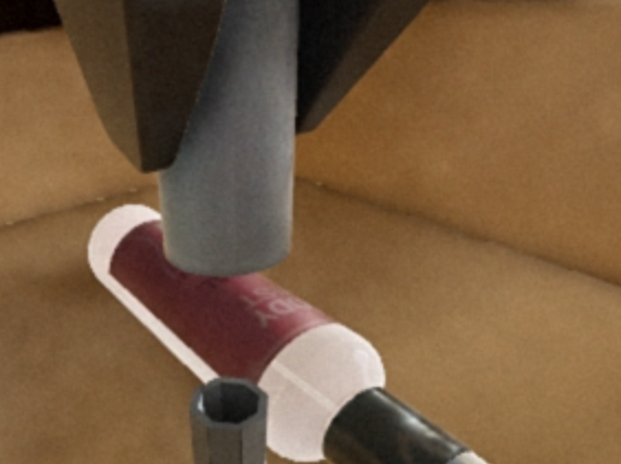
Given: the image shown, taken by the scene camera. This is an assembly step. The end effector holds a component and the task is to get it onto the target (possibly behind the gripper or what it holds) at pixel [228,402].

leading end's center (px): (226, 247)
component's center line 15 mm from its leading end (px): (223, 132)
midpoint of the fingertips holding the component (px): (205, 143)
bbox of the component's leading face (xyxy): [164, 223, 291, 276]
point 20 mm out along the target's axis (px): (226, 293)
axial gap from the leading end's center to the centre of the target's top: 25.4 mm
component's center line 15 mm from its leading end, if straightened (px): (224, 133)
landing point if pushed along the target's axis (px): (229, 388)
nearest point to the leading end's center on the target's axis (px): (225, 258)
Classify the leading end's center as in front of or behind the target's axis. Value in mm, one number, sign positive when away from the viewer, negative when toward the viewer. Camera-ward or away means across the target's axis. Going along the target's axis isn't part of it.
3.3
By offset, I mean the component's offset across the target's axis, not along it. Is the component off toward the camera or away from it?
away
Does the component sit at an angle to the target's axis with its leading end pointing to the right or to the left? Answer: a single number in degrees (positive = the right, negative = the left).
1
